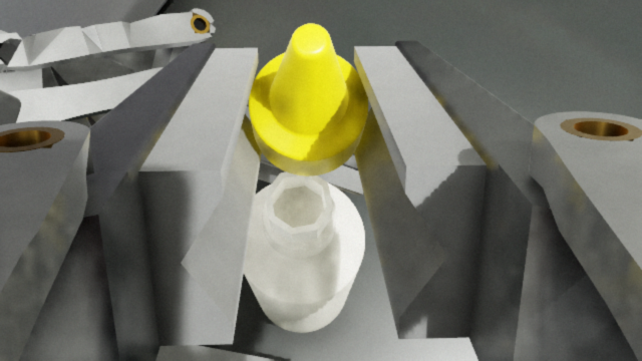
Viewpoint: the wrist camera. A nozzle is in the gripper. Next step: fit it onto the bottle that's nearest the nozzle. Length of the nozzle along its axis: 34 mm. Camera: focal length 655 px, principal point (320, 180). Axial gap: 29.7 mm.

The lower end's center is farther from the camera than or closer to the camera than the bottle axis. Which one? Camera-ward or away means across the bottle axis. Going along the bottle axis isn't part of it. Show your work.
Lower end at (307, 124), bottle at (298, 200)
Gap along the axis ≈ 29.7 mm
Pushed straight on, it lands at (307, 175)
Its miss has a component of 25.0 px farther from the camera
Scale that way ≈ 4.27 px/mm
Offset = 25.0 / 4.27 = 5.9 mm
Final answer: farther

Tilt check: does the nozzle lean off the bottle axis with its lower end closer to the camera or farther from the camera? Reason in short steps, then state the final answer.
If it were straight, the nozzle would be seen about 23° from end-on
It's seen about 19° from end-on
Its top leans 23 - 19 = 4° closer to the camera, so its lower end points farther from the camera
Final answer: farther

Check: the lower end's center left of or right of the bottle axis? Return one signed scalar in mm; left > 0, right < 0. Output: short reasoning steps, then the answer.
Lower end at (307, 124), bottle at (298, 200)
Gap along the axis ≈ 29.7 mm
Pushed straight on, it lands at (307, 175)
Its miss has a component of 9.0 px right
Scale that way ≈ 4.47 px/mm
Offset = 9.0 / 4.47 = 2.0 mm
Final answer: -2.0

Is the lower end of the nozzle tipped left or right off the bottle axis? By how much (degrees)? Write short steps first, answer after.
Lower end at (307, 124)
30 mm back along its center line: (310, 52)
If it were straight, that would be at (308, 40)
The difference has a component of 1.7 px right
At about 7.24 px/mm, that's 1.7 / 7.24 = 0.2 mm
Its top leans asin(0.2 / 30) = 0° that way
Final answer: 0 degrees

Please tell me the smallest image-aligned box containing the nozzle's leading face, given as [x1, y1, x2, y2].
[253, 73, 362, 177]

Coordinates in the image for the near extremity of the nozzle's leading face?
(308, 177)

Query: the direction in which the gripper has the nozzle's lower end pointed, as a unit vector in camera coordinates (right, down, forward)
[-0.03, 0.25, 0.97]
